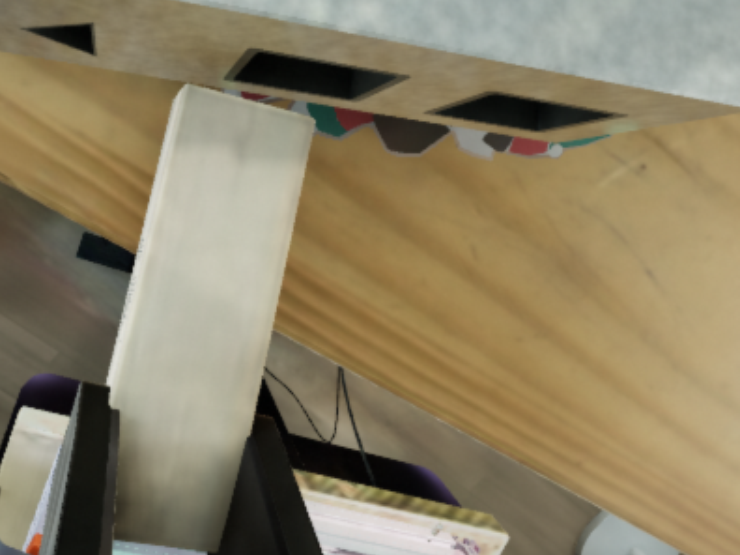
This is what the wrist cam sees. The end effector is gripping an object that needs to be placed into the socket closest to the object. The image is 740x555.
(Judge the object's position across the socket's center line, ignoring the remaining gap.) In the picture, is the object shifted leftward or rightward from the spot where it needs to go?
It's shifted leftward.

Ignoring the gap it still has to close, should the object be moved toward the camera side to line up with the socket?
No

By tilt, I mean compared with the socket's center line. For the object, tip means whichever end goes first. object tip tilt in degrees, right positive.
6.5
